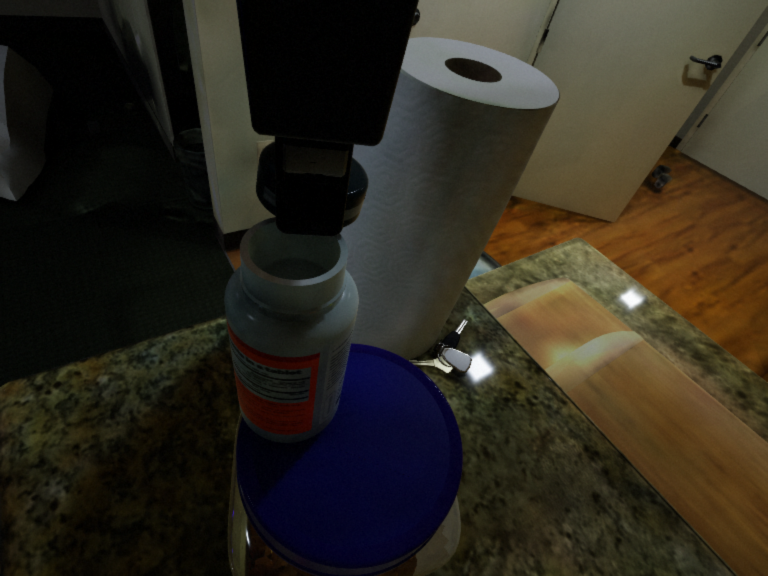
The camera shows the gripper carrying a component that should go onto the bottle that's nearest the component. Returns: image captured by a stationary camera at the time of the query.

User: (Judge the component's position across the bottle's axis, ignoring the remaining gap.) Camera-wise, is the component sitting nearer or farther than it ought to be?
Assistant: farther
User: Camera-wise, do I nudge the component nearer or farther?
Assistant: nearer
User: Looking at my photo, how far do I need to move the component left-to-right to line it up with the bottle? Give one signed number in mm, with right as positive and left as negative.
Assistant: -4 mm
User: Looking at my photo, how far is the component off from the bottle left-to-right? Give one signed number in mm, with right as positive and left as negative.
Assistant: +4 mm
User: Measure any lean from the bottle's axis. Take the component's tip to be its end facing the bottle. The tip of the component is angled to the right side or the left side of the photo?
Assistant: It is angled to the left side.
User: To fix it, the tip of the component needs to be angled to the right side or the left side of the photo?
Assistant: It needs to be angled to the right side.
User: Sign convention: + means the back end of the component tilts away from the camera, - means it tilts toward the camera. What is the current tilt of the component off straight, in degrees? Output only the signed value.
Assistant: +2
